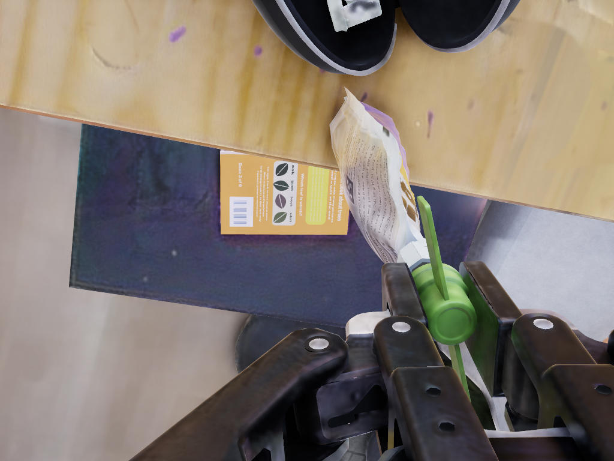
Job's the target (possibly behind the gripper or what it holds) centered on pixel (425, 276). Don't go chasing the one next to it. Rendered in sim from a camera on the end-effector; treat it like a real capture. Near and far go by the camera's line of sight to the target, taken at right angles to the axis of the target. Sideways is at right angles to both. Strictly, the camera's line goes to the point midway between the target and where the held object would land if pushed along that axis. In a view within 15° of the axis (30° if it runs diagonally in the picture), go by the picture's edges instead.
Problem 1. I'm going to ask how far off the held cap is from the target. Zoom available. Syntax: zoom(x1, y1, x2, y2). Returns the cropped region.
zoom(370, 230, 480, 340)
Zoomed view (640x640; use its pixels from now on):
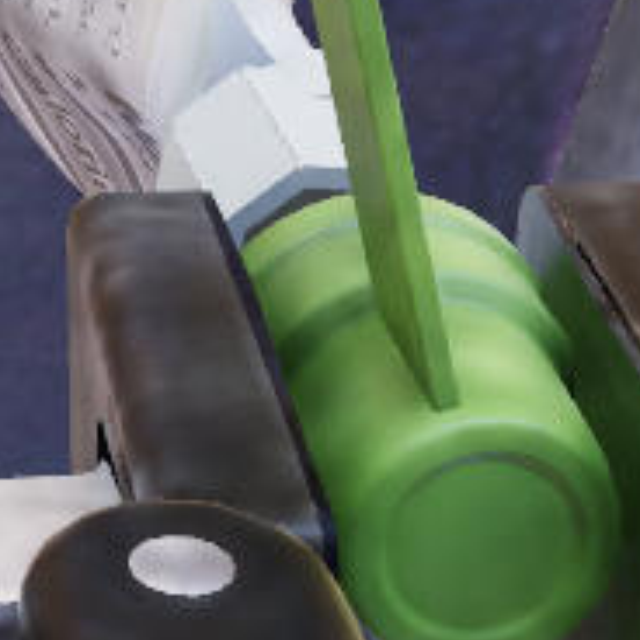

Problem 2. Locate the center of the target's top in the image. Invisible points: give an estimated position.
[323, 269]

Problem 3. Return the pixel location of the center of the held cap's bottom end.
[364, 355]

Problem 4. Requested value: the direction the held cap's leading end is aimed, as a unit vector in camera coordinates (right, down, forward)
[-0.07, -0.33, 0.94]

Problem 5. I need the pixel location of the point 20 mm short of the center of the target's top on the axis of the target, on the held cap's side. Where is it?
[441, 470]

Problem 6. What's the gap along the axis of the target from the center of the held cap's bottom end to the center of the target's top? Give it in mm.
8.1 mm

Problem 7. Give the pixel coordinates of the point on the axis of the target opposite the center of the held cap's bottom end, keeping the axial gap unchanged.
[368, 346]

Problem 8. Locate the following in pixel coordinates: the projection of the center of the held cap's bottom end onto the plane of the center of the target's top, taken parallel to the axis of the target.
[319, 279]

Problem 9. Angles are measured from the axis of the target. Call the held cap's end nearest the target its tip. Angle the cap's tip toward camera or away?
toward

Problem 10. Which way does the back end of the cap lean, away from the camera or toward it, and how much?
Toward the camera, 4 degrees.

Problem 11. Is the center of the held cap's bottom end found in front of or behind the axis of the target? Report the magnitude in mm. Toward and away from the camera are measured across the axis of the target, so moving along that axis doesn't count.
0.4 mm behind

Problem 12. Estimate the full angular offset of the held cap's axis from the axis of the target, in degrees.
4
